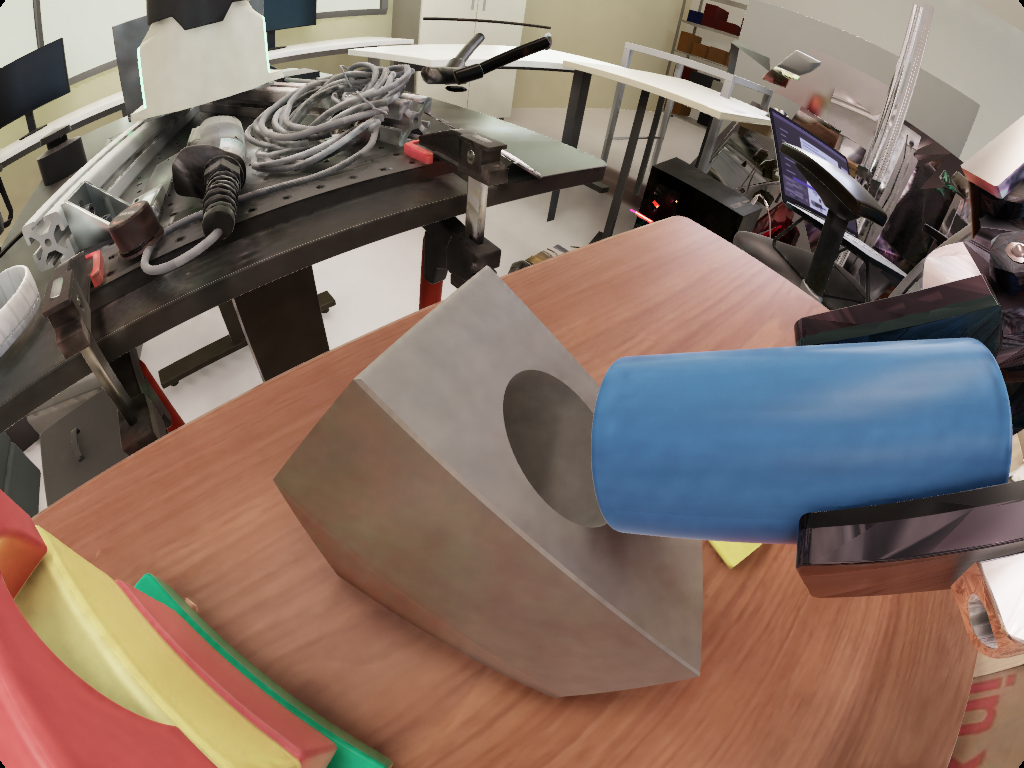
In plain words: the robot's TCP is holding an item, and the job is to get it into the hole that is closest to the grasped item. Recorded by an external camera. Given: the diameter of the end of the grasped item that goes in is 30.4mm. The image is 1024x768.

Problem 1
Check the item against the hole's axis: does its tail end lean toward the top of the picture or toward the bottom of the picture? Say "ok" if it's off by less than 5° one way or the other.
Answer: Down

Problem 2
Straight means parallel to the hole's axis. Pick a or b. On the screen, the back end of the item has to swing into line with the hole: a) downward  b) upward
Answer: b

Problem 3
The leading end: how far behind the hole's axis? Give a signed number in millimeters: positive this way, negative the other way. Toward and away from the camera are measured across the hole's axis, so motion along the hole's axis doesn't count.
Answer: -1.2

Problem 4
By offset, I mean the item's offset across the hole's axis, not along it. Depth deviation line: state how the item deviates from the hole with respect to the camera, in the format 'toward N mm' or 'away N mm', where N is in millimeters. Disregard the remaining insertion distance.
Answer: toward 1.2 mm
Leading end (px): (625, 444)
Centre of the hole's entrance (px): (568, 445)
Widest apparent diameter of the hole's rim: 175 px
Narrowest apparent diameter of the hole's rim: 90 px
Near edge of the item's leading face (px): (588, 469)
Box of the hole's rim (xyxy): [503, 369, 620, 527]
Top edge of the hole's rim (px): (527, 369)
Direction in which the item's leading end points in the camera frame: [-0.81, 0.04, 0.58]
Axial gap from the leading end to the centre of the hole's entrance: 10.7 mm
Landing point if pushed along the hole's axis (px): (578, 470)
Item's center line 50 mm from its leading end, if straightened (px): (881, 282)
